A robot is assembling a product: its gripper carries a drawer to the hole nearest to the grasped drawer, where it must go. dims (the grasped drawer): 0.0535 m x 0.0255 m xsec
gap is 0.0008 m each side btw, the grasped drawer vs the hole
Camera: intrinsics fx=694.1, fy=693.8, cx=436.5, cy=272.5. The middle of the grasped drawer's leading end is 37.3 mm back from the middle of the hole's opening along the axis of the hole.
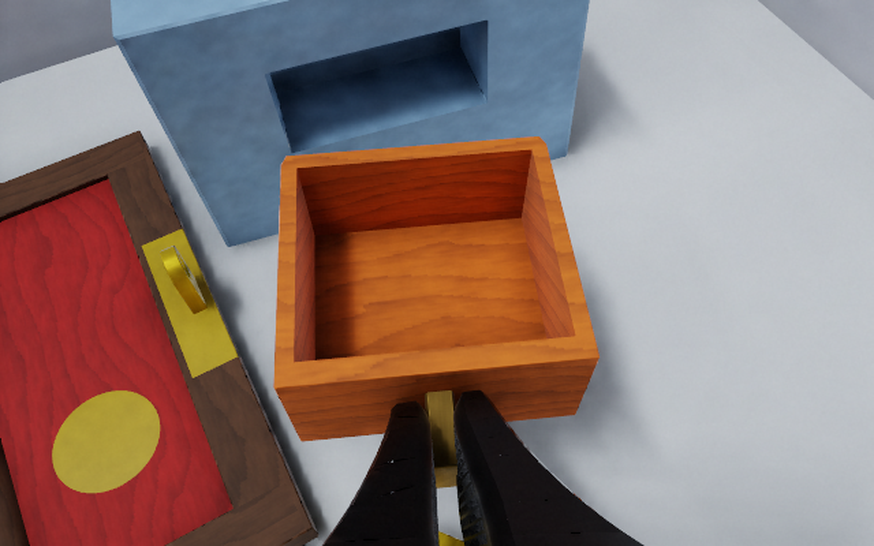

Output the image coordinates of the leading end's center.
(415, 183)
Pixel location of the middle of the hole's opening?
(385, 89)
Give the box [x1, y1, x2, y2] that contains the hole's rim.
[264, 19, 488, 153]
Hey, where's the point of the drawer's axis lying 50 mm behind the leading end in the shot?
(438, 396)
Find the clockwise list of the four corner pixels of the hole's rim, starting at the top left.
(264, 74), (488, 19), (487, 103), (291, 153)
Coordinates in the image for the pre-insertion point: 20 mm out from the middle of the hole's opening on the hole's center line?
(405, 144)
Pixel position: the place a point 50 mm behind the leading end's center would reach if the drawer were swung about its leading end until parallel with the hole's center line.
(490, 386)
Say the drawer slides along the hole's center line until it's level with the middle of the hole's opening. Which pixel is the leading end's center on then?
(374, 73)
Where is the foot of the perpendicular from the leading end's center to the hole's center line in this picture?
(425, 198)
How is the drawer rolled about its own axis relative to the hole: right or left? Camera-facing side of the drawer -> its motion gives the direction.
right
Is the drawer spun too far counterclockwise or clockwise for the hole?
Clockwise
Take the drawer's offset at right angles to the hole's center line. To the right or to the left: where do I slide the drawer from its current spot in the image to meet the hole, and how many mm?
To the right, 1.0 mm
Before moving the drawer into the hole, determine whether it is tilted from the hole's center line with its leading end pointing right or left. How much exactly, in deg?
right, 11 deg
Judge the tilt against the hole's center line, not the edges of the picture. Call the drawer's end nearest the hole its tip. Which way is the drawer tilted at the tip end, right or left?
Right
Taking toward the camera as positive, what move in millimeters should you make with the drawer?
-6.0 mm
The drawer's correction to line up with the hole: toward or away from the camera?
Away
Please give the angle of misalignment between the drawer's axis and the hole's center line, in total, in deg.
11 deg
